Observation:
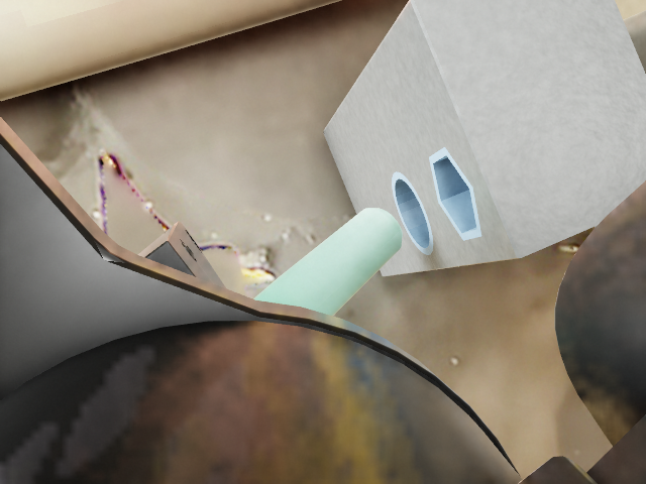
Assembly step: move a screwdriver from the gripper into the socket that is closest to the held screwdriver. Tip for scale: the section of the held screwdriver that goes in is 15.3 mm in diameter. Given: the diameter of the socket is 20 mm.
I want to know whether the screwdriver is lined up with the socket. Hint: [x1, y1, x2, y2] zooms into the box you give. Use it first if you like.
[140, 60, 470, 390]
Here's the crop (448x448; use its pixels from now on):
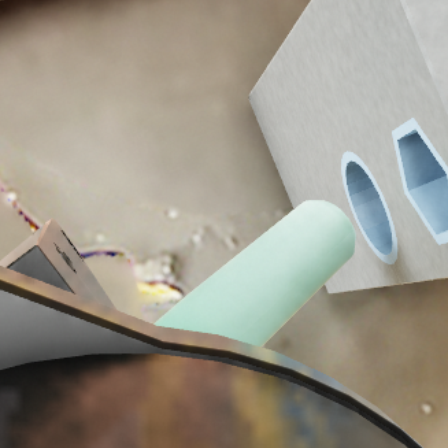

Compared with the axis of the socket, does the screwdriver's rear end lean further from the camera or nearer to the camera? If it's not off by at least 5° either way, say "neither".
Nearer

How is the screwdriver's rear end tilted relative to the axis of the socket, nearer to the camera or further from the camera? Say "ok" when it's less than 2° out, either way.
Nearer

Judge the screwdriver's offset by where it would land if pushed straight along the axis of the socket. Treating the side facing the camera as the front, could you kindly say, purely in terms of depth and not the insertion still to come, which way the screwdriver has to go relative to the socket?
Toward the back

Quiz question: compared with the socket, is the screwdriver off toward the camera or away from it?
Toward it

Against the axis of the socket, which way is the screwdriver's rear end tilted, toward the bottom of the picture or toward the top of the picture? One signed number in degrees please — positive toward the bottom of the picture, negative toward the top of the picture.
+16.8

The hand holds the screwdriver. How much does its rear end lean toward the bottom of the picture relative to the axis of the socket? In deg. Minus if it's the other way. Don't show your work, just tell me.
+16.8

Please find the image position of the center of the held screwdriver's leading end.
(338, 219)

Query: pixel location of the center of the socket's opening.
(368, 208)

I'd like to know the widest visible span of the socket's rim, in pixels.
101 px

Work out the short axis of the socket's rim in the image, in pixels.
29 px

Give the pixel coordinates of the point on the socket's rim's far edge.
(355, 213)

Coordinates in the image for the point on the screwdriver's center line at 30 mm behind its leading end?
(228, 316)

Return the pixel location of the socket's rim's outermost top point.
(349, 161)

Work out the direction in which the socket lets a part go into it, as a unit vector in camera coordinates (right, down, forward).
[0.91, -0.37, 0.16]

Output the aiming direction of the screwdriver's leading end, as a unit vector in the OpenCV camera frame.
[0.70, -0.59, 0.40]

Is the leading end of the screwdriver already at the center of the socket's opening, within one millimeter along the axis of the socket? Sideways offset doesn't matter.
No

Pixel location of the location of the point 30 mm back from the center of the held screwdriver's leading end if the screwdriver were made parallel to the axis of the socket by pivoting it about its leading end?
(194, 278)

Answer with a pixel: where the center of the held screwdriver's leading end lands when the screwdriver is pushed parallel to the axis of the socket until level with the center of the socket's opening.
(376, 204)

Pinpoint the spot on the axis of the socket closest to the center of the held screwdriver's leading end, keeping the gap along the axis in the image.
(332, 223)

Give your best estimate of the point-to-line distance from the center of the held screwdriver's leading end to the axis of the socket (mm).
6 mm
